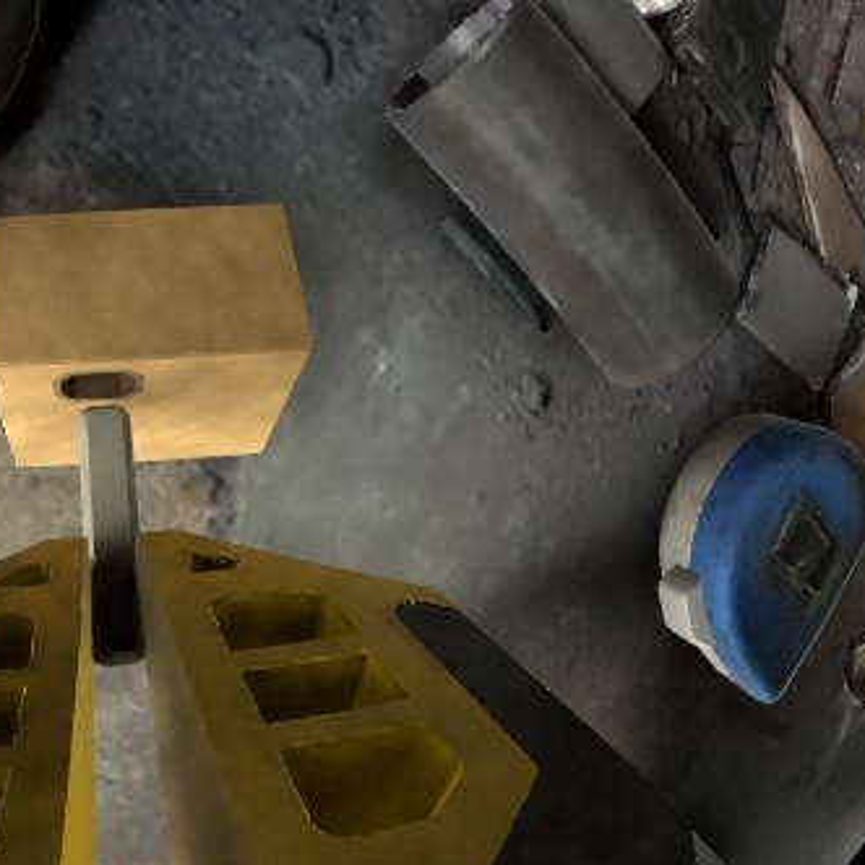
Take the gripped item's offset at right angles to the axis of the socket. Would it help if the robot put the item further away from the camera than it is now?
No
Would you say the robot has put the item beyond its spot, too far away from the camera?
Yes
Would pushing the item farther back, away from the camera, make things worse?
Yes
